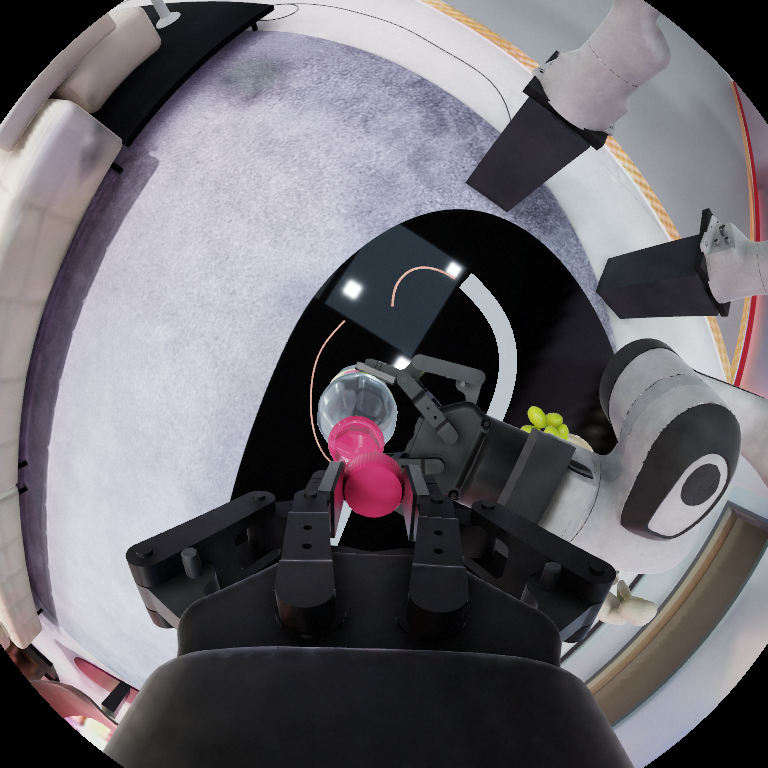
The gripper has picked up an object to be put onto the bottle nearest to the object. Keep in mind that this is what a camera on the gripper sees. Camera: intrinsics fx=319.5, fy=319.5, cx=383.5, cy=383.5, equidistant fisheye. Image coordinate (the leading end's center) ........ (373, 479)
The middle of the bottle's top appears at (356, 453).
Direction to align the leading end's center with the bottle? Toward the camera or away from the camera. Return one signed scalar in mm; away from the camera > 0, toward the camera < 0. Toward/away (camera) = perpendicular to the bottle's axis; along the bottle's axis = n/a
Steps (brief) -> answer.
Leading end at (373, 479), bottle at (356, 453)
Gap along the axis ≈ 3.9 mm
Pushed straight on, it lands at (373, 476)
Its miss has a component of 24.0 px away from the camera
Scale that way ≈ 1.77 px/mm
Offset = 24.0 / 1.77 = 13.6 mm
So: -13.6
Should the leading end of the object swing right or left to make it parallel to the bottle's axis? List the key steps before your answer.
Leading end at (373, 479)
10 mm back along its center line: (373, 487)
If it were straight, that would be at (374, 487)
The difference has a component of 1.4 px left
At about 2.06 px/mm, that's 1.4 / 2.06 = 0.7 mm
Its rear end leans asin(0.7 / 10) = 4° that way, so its leading end points right
So: Left
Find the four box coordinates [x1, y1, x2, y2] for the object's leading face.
[344, 452, 403, 505]
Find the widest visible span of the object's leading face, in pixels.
59 px
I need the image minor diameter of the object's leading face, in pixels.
53 px
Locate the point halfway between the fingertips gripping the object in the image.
(373, 486)
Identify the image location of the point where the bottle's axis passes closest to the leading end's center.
(356, 456)
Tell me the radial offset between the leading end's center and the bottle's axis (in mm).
15.8 mm
